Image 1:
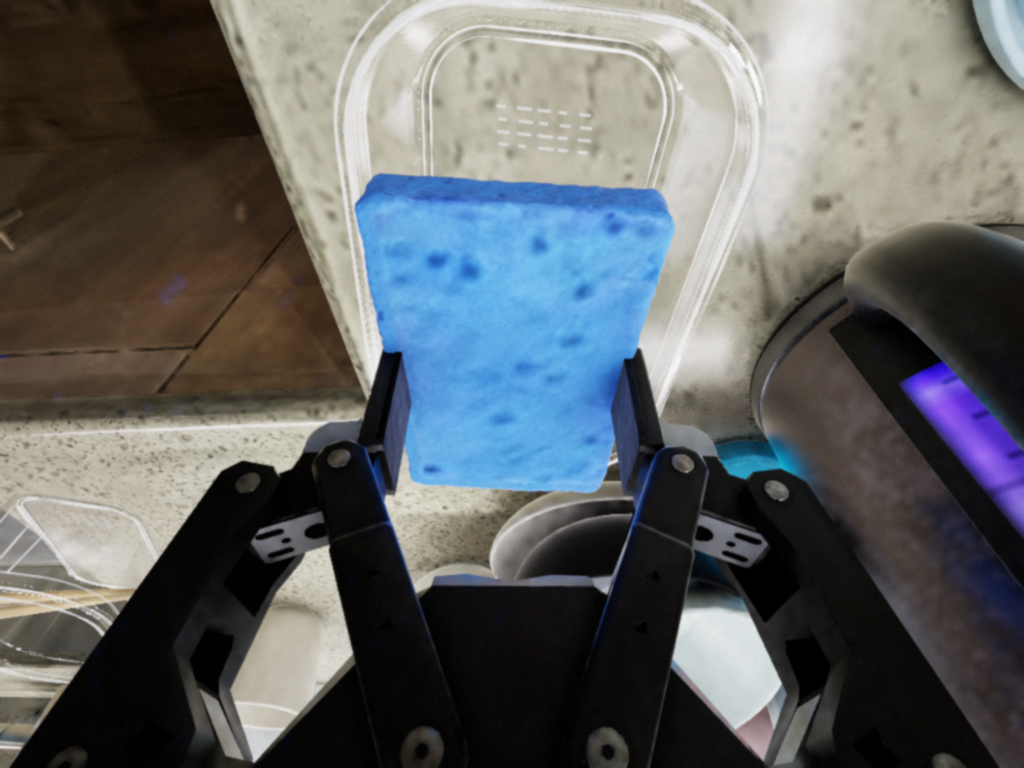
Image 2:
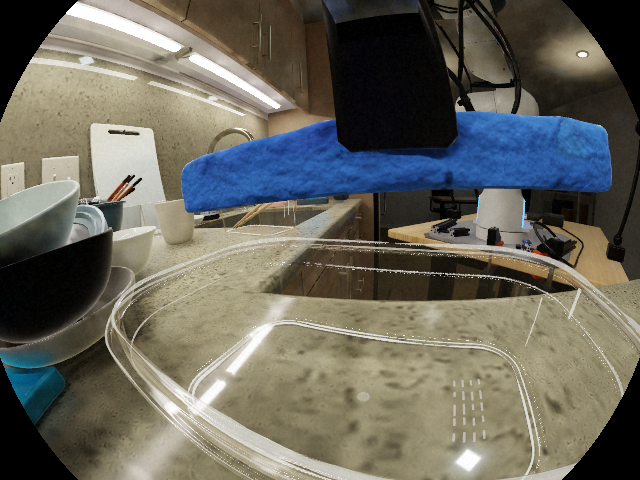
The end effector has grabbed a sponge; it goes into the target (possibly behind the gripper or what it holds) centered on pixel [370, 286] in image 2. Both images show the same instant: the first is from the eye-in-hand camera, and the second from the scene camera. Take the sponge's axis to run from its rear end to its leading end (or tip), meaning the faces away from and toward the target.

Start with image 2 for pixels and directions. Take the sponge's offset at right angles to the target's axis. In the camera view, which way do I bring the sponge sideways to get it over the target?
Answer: To the left

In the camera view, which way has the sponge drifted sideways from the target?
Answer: To the right

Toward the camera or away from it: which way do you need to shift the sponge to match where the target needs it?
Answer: Toward

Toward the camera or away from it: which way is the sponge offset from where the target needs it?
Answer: Away

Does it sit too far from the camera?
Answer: Yes.

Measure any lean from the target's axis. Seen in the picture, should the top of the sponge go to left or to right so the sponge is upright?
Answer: right
